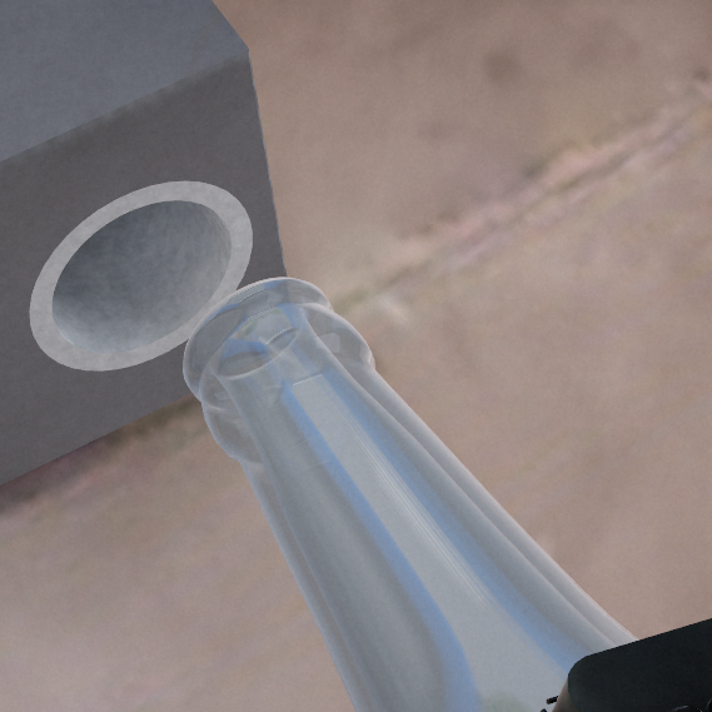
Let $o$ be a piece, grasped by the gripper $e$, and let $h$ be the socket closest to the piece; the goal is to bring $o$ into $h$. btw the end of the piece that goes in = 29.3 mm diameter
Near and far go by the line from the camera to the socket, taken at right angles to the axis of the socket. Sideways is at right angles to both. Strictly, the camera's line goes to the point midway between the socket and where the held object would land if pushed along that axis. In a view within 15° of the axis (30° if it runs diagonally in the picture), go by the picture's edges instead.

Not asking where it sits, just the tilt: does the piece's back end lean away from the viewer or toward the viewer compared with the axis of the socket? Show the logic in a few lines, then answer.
Leading end at [250, 331]
50 mm back along its center line: [398, 551]
If it were straight, that would be at [398, 542]
The difference has a component of 7.8 px away from the viewer
At about 3.4 px/mm, that's 7.8 / 3.4 = 2.3 mm
Its back end leans asin(2.3 / 50) = 3° that way, so its leading end points toward the viewer
Answer: Away
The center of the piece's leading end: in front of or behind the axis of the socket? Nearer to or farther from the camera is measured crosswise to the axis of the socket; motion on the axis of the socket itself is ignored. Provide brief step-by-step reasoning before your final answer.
Leading end at [250, 331], socket at [142, 278]
Gap along the axis ≈ 34.7 mm
Pushed straight in, it lands at [158, 200]
Its miss has a component of 55.4 px toward the viewer
Scale that way ≈ 3.69 px/mm
Offset = 55.4 / 3.69 = 15.0 mm
Answer: In front
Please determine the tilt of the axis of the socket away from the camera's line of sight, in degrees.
51
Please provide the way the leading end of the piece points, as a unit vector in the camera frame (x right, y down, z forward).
[-0.47, -0.70, 0.54]
